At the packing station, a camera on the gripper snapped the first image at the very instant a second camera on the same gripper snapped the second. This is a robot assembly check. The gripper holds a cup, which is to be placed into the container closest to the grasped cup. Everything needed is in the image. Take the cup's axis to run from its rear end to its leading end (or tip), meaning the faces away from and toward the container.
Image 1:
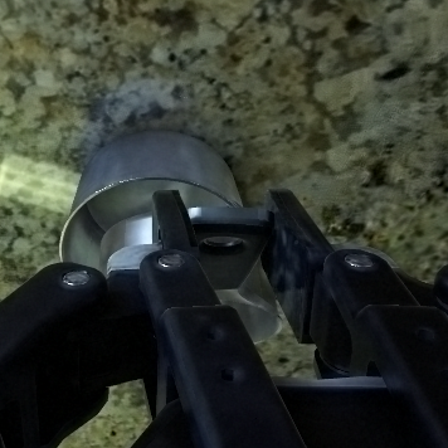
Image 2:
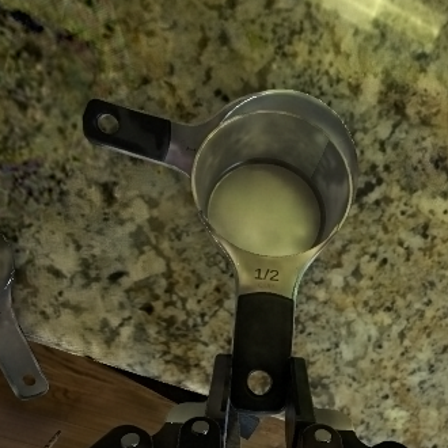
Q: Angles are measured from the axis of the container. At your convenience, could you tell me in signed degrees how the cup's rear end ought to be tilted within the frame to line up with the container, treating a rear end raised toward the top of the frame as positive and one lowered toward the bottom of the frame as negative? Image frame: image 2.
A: -25.5°
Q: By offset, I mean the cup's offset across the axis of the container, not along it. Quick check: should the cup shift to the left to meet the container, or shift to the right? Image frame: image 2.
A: It should shift to the right.
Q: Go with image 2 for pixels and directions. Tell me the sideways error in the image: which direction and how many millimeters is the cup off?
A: Left, 10.6 mm
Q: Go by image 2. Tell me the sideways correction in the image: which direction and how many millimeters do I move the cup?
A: Right, 10.6 mm
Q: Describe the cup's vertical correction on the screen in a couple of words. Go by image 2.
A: Move it up
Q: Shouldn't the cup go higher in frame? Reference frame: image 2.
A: Yes
